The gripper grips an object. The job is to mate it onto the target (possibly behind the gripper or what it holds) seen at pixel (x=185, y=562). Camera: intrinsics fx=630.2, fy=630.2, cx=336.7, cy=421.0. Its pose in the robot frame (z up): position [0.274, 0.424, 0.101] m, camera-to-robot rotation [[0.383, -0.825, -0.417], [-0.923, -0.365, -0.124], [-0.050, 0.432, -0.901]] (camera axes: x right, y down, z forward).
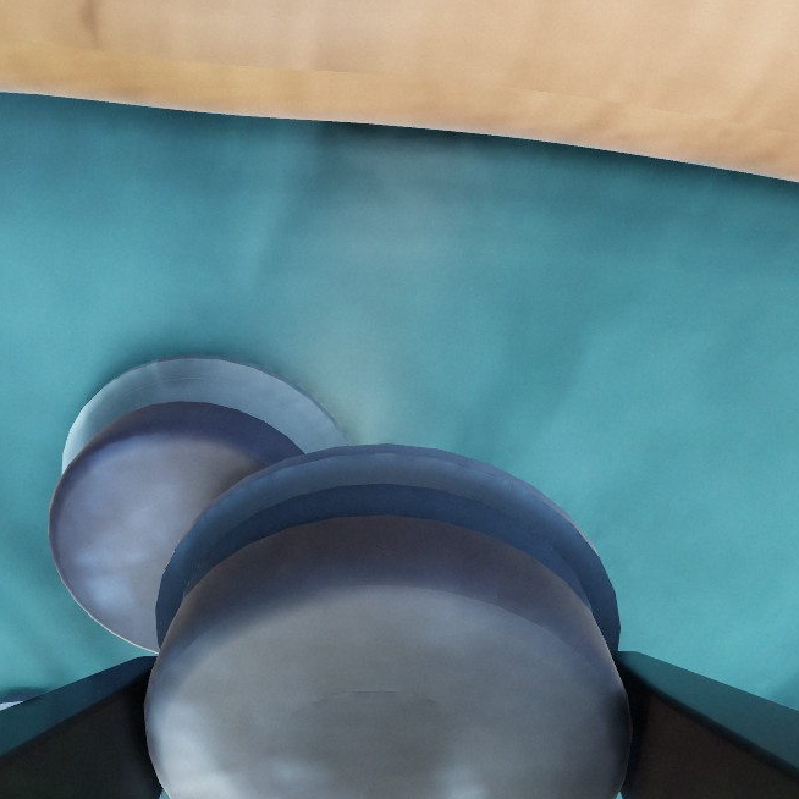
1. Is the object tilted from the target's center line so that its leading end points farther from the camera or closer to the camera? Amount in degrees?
closer, 2°
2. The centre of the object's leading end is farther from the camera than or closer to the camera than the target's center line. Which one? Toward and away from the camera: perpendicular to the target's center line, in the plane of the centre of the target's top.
closer
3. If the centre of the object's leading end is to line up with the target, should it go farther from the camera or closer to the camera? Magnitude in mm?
farther, 12 mm
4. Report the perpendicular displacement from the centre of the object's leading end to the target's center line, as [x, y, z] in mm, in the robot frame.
[-16.7, 26.5, 0.0]
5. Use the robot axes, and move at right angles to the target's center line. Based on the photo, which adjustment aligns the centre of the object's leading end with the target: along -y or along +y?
+y
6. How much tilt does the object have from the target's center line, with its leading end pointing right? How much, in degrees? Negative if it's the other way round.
1
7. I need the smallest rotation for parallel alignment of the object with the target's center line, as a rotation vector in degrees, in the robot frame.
[0, 2, 0]
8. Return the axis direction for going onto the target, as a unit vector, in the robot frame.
[0.00, 0.00, -1.00]
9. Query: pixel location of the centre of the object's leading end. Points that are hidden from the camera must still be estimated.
[381, 633]
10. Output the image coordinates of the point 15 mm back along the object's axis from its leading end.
[381, 741]
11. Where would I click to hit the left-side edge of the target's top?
[44, 534]
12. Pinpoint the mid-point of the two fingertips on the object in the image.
[395, 680]
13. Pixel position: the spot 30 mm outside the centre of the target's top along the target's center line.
[117, 724]
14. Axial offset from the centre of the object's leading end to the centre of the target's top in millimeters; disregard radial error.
19 mm
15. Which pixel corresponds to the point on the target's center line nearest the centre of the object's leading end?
[146, 655]
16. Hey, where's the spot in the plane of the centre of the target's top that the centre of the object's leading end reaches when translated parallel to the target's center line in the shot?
[379, 540]
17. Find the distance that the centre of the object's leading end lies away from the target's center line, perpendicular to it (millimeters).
31 mm
